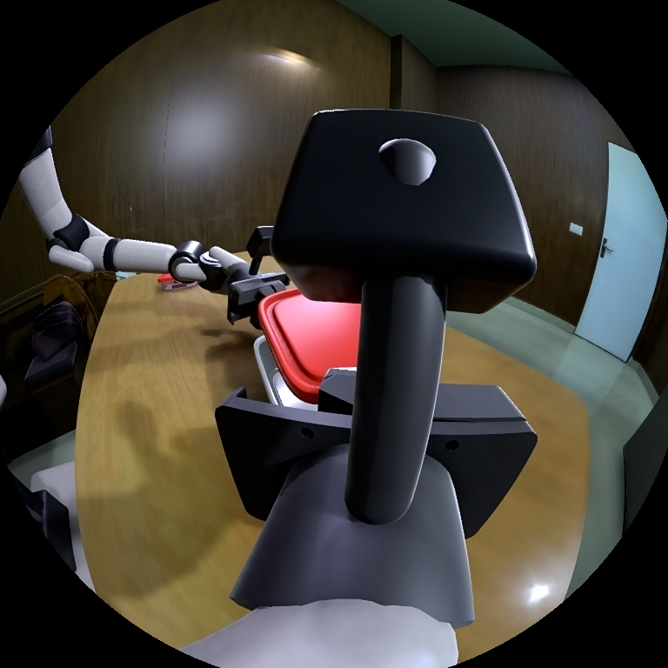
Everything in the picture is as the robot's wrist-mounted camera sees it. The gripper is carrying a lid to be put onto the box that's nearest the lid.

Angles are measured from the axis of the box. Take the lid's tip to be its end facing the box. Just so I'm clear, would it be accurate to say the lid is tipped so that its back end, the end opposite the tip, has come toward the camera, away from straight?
Yes
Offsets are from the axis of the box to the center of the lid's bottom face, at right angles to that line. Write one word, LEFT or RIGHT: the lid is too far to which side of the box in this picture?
RIGHT
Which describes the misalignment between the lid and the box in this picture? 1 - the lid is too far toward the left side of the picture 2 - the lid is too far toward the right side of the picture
2
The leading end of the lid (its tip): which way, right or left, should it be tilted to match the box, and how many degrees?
Left, 4°
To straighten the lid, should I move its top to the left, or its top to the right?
Top to the right
